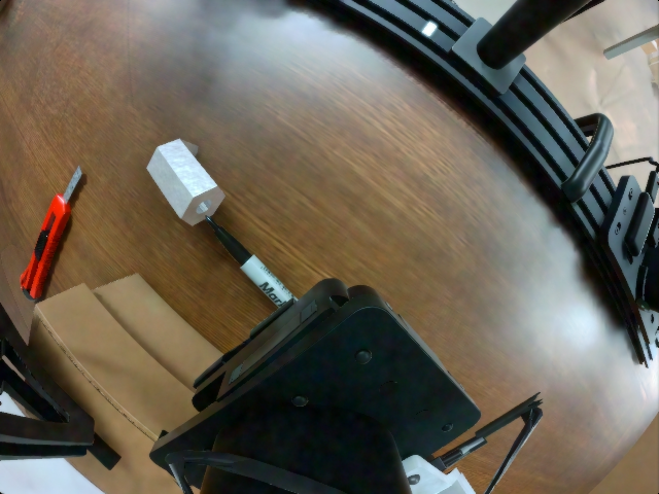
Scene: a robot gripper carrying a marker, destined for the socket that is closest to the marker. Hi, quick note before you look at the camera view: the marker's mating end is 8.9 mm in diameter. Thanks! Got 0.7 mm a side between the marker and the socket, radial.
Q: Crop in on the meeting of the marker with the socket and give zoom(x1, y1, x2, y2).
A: zoom(150, 180, 260, 290)
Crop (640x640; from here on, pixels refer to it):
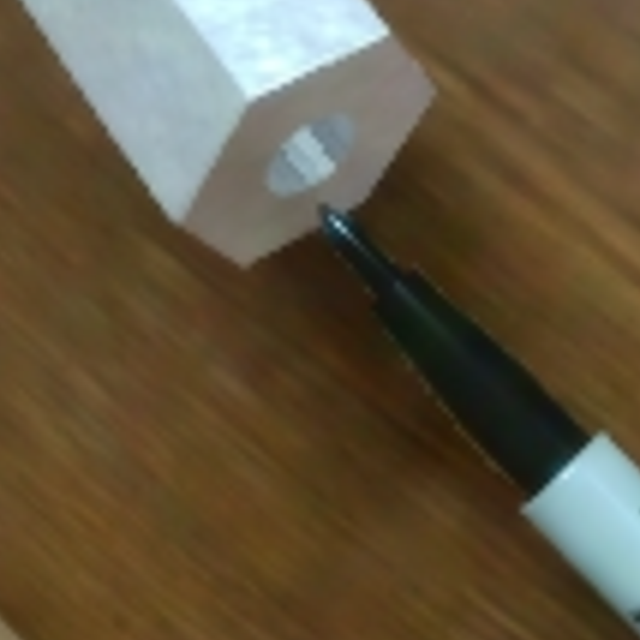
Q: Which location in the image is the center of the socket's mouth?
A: (311, 155)
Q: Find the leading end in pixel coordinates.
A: (320, 206)
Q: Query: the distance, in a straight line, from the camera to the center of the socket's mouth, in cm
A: 16.3 cm
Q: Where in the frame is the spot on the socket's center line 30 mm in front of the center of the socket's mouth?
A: (493, 382)
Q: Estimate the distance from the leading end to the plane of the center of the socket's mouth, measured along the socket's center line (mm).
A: 3 mm
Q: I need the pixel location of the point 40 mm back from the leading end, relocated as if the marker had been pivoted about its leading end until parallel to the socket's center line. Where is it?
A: (571, 515)
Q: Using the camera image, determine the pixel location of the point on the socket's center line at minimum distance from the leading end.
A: (330, 179)
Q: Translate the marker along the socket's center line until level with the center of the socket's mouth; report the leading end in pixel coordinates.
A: (301, 181)
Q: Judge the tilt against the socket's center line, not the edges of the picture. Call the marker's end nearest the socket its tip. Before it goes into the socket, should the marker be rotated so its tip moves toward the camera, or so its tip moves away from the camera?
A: It should be rotated so its tip moves away from the camera.
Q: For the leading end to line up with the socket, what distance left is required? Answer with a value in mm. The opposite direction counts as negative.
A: -2
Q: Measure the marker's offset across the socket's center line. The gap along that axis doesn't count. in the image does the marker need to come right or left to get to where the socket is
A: right
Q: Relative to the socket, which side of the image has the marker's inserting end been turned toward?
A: Left
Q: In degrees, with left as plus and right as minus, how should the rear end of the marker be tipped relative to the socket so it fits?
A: +3°
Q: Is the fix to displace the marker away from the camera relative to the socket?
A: No
